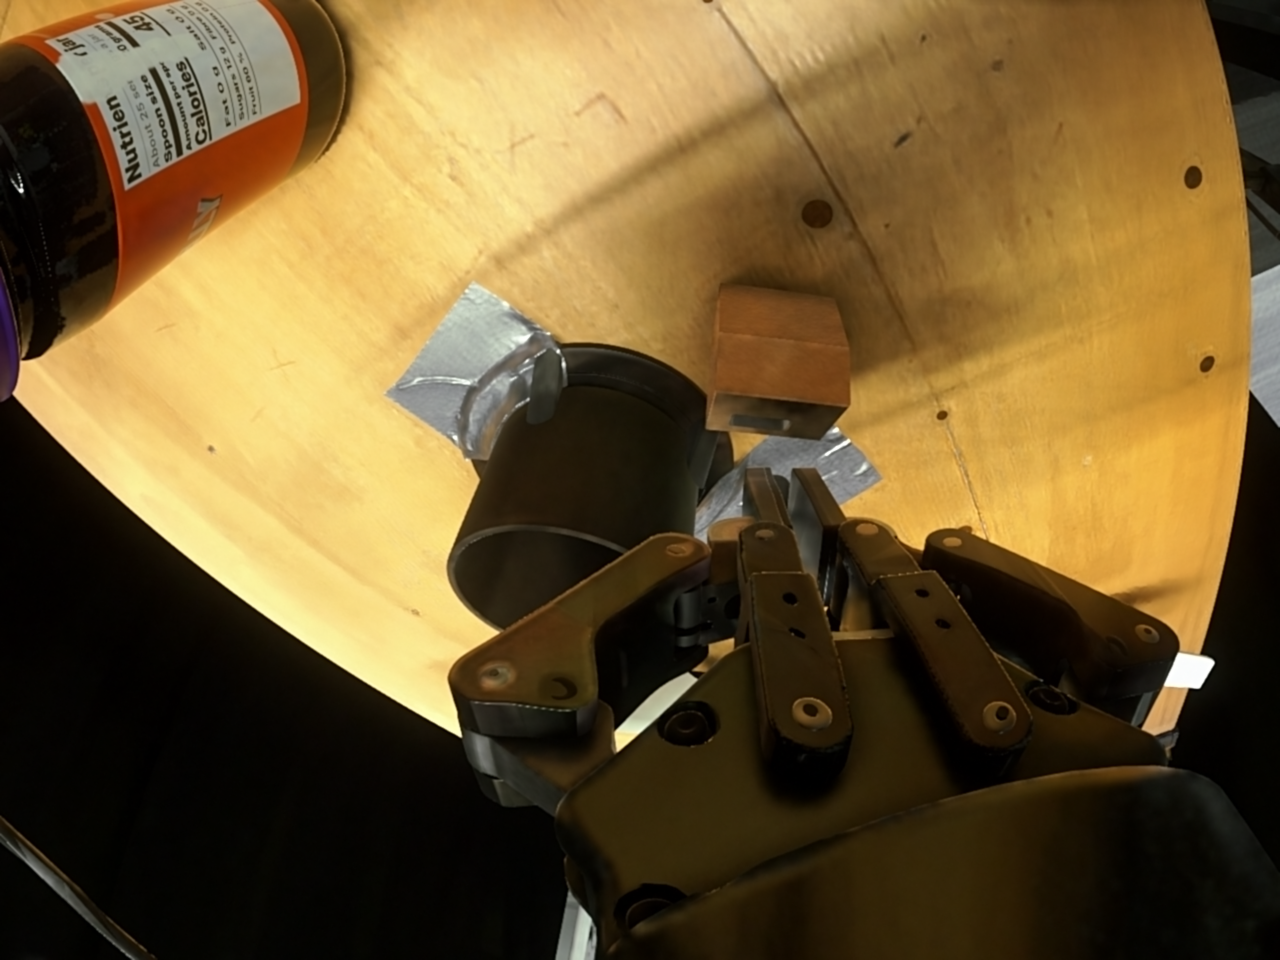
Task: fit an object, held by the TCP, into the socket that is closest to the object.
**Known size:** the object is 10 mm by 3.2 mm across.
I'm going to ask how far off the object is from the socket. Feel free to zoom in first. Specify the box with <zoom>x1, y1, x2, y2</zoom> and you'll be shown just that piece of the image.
<zoom>690, 370, 860, 540</zoom>
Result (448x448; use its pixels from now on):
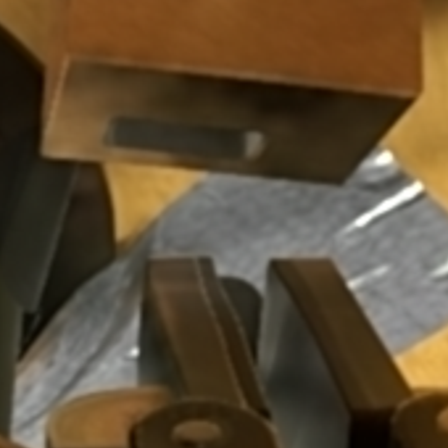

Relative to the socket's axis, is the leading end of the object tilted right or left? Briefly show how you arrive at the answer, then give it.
Leading end at [220, 278]
10 mm back along its center line: [224, 366]
If it were straight, that would be at [216, 367]
The difference has a component of 8.3 px right
At about 9.11 px/mm, that's 8.3 / 9.11 = 0.9 mm
Its back end leans asin(0.9 / 10) = 5° that way, so its leading end points left
=> Left

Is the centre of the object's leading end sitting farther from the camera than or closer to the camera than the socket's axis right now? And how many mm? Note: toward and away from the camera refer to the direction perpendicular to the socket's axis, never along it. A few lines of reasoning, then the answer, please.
Leading end at [220, 278], socket at [185, 139]
Gap along the axis ≈ 14.0 mm
Pushed straight in, it lands at [225, 158]
Its miss has a component of 16.9 px farther from the camera
Scale that way ≈ 2.96 px/mm
Offset = 16.9 / 2.96 = 5.7 mm
=> 5.7 mm farther

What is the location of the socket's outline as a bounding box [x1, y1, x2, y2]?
[108, 118, 265, 159]

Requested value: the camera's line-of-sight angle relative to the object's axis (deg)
74

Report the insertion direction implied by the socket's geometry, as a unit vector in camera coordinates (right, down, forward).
[0.10, -0.97, 0.23]

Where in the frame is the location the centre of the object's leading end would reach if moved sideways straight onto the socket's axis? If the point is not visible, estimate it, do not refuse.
[179, 262]
